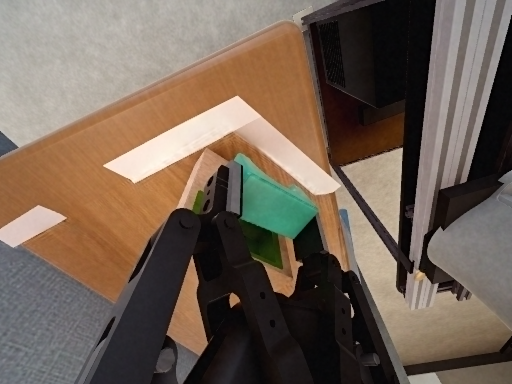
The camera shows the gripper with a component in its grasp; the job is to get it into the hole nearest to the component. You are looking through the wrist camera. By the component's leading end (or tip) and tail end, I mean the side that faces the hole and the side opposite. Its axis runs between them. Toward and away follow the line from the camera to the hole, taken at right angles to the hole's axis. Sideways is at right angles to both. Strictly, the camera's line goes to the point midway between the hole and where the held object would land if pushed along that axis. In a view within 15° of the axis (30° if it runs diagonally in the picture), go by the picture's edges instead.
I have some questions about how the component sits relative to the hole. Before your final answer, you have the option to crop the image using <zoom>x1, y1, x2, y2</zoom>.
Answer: <zoom>140, 120, 320, 300</zoom>
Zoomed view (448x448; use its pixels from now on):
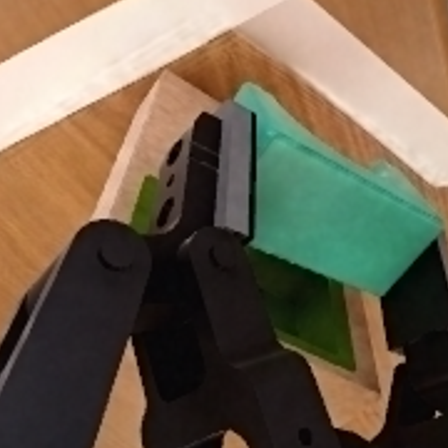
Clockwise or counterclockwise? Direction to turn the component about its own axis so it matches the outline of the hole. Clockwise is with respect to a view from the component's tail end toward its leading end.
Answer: Clockwise
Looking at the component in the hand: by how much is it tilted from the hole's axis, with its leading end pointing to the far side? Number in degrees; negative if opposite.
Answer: -8
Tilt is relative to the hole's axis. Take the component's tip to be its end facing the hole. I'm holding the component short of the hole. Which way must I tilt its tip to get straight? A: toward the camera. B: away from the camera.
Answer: B
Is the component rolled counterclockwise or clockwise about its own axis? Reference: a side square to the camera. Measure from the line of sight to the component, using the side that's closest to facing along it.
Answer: Counterclockwise
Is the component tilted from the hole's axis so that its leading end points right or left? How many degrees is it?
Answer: Right, 6°
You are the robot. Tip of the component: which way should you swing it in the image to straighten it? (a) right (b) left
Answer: b
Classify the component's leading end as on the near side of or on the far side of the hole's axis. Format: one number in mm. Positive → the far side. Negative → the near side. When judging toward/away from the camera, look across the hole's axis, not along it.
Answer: 4.1
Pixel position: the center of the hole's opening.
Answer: (250, 272)
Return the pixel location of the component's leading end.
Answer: (286, 234)
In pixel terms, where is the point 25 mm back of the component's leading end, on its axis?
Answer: (340, 165)
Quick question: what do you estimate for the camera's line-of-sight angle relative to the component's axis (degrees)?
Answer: 67°
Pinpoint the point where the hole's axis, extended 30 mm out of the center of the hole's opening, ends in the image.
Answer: (317, 205)
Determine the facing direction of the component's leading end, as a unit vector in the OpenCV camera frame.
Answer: [-0.57, 0.76, 0.30]
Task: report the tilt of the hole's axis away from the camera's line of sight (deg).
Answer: 53°
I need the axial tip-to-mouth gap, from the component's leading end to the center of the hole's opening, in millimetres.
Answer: 14.8 mm
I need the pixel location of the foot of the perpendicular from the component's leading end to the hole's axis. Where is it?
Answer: (282, 241)
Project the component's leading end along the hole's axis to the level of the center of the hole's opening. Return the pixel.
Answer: (255, 265)
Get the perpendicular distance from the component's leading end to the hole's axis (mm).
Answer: 4.2 mm
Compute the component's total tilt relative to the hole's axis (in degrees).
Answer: 10°
